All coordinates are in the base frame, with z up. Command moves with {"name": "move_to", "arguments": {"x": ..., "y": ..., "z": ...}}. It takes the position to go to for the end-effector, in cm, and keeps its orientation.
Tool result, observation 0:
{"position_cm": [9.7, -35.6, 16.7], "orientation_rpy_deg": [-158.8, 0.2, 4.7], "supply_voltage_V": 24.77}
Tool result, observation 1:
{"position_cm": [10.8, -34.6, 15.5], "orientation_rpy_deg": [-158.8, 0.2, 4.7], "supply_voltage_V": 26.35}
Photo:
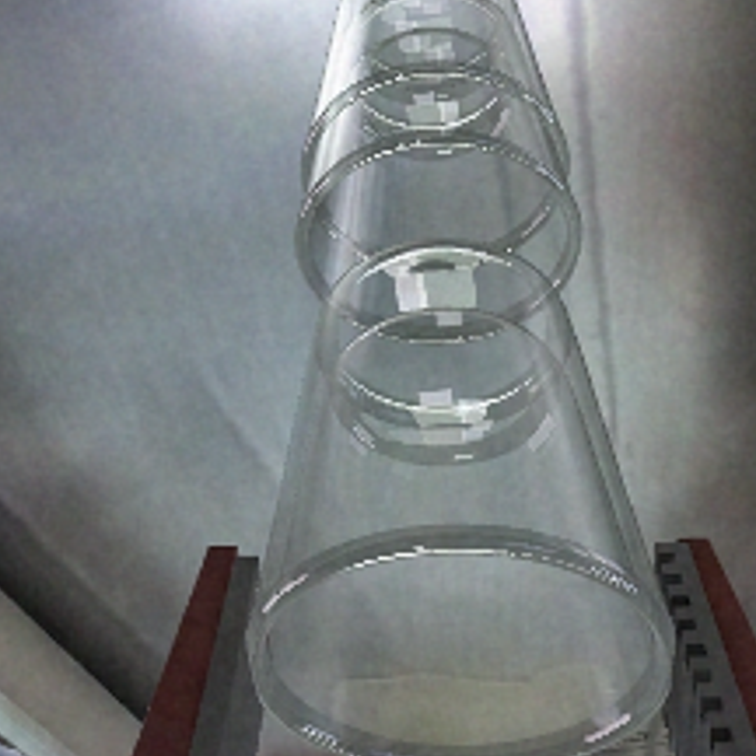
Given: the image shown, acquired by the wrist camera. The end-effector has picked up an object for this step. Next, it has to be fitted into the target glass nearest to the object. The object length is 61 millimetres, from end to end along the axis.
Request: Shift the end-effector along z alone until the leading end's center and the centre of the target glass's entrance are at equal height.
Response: {"name": "move_to", "arguments": {"x": 10.8, "y": -34.6, "z": 12.8}}
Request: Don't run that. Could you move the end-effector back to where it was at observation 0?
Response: {"name": "move_to", "arguments": {"x": 9.7, "y": -35.6, "z": 16.7}}
